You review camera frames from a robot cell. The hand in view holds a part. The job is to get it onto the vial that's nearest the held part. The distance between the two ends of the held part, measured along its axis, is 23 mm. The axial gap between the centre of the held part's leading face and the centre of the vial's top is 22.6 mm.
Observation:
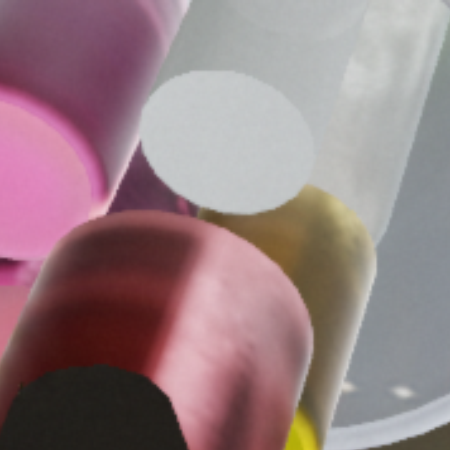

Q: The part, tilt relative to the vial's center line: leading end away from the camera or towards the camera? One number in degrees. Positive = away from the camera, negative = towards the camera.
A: 0
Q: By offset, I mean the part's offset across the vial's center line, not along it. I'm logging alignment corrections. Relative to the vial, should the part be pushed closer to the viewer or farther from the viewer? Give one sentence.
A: It should be pushed farther from the viewer.
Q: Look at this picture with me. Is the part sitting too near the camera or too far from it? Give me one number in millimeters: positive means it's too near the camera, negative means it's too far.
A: +5.4 mm
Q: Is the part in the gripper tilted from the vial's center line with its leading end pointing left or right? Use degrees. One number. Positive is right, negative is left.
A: 0
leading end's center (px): [173, 319]
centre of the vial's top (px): [225, 144]
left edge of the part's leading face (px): [41, 269]
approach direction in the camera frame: [0.30, -0.73, 0.62]
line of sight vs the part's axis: 47°
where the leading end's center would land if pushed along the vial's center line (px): [261, 90]
